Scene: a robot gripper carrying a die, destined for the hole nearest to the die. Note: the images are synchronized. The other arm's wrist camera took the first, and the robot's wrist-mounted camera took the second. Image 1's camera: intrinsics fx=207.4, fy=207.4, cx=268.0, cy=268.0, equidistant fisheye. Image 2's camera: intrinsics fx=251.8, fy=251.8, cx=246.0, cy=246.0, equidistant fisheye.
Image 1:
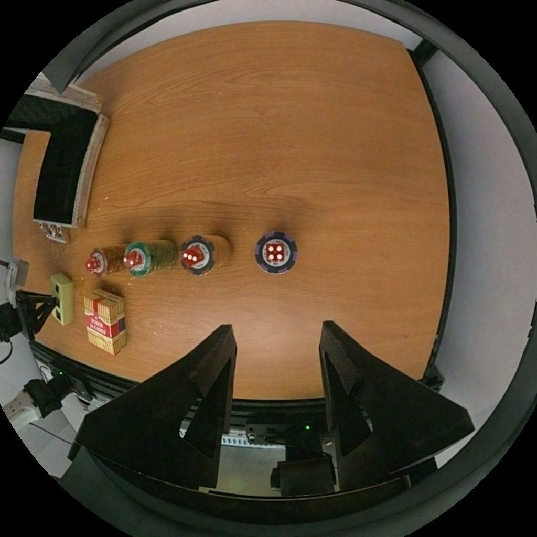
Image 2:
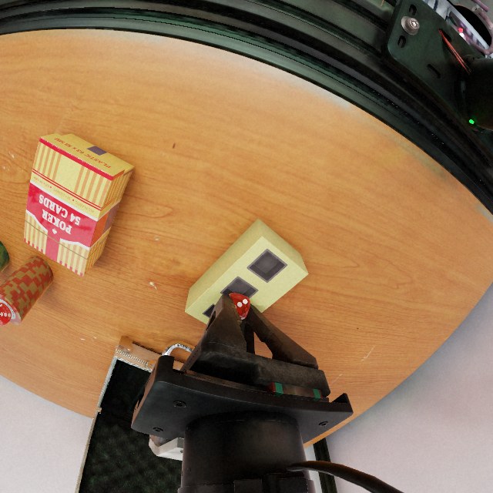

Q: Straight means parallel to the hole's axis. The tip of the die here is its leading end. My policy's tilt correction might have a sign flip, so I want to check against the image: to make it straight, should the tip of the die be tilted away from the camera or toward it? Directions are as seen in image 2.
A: The tip should be tilted away from the camera.
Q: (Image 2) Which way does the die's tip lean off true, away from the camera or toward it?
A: Toward
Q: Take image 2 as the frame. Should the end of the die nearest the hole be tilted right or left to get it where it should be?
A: left
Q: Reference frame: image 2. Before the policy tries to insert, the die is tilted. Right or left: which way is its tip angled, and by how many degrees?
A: Right, 16 degrees
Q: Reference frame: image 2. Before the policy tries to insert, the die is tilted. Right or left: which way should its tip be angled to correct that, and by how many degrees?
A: Left, 16 degrees
